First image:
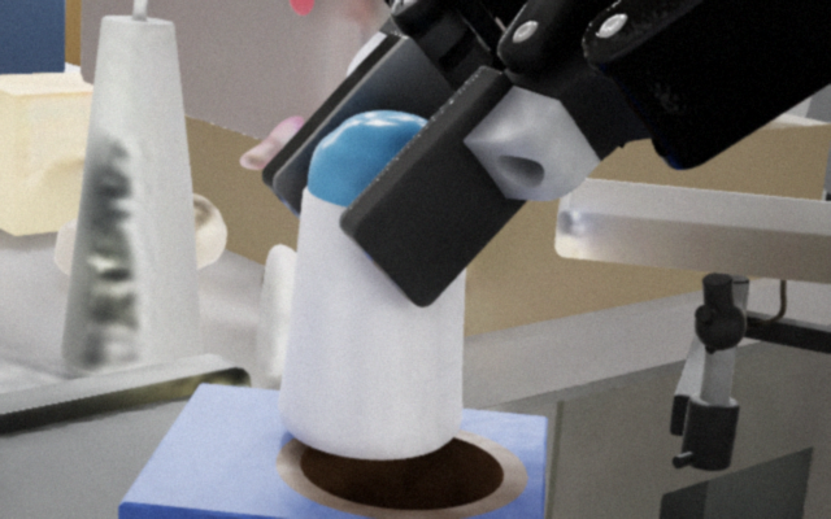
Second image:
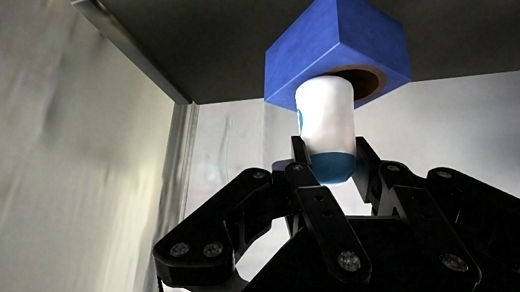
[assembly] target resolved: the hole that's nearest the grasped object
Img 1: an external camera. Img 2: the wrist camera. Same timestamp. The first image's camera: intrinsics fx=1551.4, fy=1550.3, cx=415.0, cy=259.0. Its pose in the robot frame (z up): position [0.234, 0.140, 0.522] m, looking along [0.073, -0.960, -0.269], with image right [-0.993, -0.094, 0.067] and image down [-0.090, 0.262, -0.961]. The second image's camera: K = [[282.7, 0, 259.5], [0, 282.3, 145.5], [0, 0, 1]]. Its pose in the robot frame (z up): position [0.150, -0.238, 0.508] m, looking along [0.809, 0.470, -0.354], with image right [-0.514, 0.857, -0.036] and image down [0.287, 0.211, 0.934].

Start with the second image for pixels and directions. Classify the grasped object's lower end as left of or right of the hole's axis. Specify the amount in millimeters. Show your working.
Leading end at (323, 89), hole at (346, 87)
Gap along the axis ≈ 2.0 mm
Pushed straight in, it lands at (323, 86)
Its miss has a component of 23.4 px left
Scale that way ≈ 1.68 px/mm
Offset = 23.4 / 1.68 = 13.9 mm
Final answer: left, 13.9 mm
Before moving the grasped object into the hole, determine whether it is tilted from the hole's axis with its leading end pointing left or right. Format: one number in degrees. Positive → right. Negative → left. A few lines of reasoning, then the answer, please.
Leading end at (323, 89)
50 mm back along its center line: (329, 167)
If it were straight, that would be at (327, 167)
The difference has a component of 2.1 px right
At about 1.86 px/mm, that's 2.1 / 1.86 = 1.1 mm
Its back end leans asin(1.1 / 50) = 1° that way, so its leading end points left
Final answer: -1
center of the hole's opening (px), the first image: (402, 466)
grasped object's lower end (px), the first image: (369, 427)
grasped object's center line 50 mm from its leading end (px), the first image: (387, 169)
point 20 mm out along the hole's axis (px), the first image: (409, 361)
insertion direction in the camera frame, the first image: [-0.07, 0.96, 0.27]
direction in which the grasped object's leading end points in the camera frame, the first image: [-0.08, 0.95, 0.29]
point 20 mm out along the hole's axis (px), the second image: (349, 116)
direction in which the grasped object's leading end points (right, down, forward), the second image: [0.01, -0.94, 0.35]
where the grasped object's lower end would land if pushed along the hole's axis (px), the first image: (368, 437)
